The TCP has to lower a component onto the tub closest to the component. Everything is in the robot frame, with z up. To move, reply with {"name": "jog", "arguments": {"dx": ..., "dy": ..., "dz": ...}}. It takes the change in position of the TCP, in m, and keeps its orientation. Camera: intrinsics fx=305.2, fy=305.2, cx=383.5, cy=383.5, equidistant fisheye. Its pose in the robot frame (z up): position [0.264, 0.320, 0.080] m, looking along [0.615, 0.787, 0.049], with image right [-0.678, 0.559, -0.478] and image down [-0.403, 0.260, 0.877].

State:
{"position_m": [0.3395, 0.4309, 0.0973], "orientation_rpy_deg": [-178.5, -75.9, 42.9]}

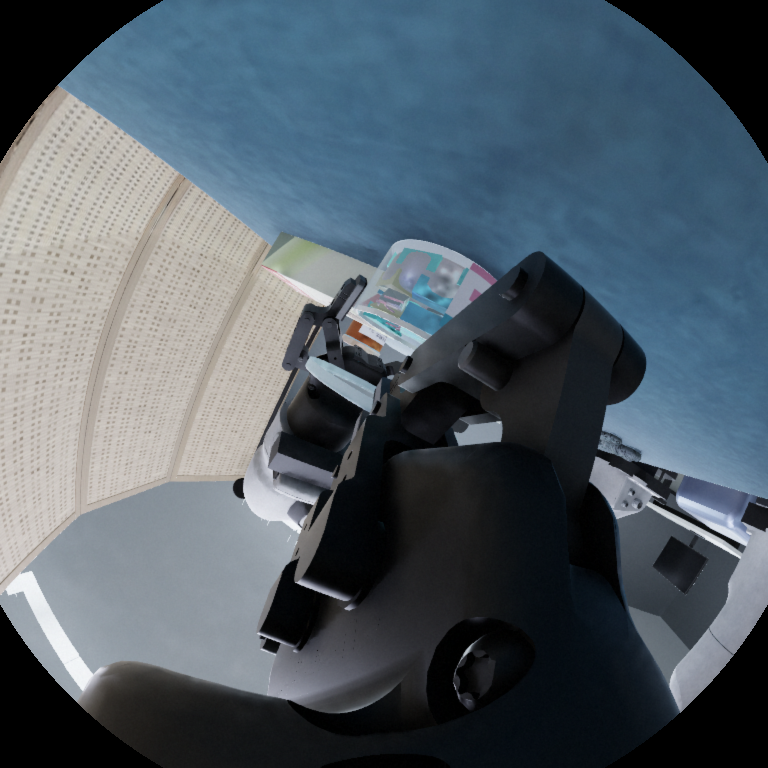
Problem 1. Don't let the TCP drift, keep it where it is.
{"name": "jog", "arguments": {"dx": 0.0000, "dy": 0.0000, "dz": 0.0000}}
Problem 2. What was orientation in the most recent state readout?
[-178.5, -75.9, 42.9]
